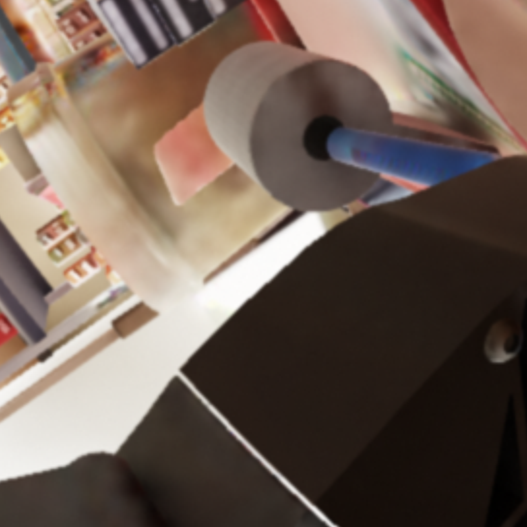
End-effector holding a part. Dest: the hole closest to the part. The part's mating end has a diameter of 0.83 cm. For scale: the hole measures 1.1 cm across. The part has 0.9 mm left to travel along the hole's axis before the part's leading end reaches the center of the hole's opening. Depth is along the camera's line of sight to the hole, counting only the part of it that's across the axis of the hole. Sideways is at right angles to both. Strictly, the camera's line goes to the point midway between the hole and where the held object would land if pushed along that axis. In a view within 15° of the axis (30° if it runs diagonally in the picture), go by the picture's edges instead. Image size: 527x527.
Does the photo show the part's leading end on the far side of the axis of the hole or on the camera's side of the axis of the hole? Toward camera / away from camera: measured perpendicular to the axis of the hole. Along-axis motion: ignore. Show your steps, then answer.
Leading end at (336, 142), hole at (324, 138)
Gap along the axis ≈ 0.9 mm
Pushed straight in, it lands at (335, 142)
Its miss has a component of 10.9 px away from the camera
Scale that way ≈ 3.86 px/mm
Offset = 10.9 / 3.86 = 2.8 mm
Answer: far side
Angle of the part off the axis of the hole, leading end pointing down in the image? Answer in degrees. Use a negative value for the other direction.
+8
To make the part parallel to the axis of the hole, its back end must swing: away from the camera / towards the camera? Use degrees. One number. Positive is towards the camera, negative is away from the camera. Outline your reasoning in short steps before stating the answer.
If it were straight, the part would be seen about 26° from end-on
It's seen about 31° from end-on
Its back end leans 31 - 26 = 5° away from the camera, so its leading end points towards the camera
Answer: +5
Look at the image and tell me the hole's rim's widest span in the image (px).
47 px
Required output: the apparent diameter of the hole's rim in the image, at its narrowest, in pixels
42 px
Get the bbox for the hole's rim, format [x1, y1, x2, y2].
[303, 115, 345, 160]
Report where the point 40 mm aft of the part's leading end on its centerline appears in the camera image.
(443, 167)
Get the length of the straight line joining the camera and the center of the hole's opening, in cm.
17.4 cm
